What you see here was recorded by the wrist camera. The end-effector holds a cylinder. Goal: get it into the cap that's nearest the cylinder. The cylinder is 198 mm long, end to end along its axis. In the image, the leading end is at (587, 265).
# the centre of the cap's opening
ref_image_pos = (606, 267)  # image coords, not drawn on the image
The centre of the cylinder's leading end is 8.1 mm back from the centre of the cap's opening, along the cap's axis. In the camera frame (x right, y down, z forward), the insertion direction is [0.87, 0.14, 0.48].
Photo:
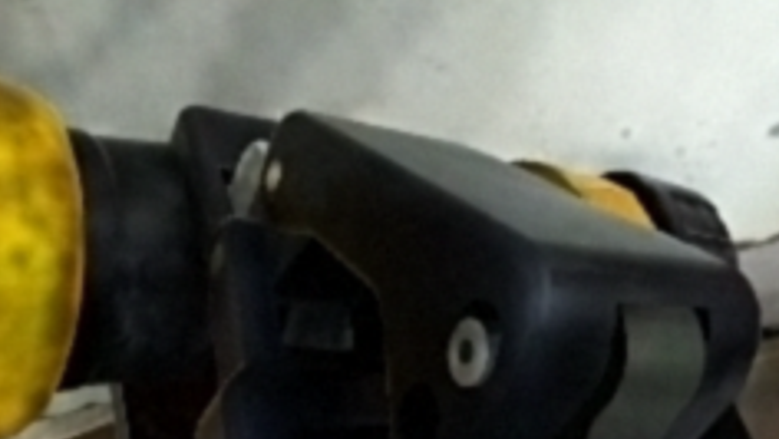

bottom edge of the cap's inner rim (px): (596, 358)
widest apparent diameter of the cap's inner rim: 179 px
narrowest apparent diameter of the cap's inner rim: 115 px
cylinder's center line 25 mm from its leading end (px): (519, 264)
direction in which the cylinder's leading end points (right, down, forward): [0.75, 0.06, 0.65]
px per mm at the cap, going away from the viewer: 2.4
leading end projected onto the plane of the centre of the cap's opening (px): (612, 268)

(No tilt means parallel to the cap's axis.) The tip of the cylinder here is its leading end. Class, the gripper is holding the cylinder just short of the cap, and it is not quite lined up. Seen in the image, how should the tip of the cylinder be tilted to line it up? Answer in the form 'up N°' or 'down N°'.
down 4°

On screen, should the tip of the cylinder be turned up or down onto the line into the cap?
down

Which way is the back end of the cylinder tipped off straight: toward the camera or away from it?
The back end is tipped toward the camera.
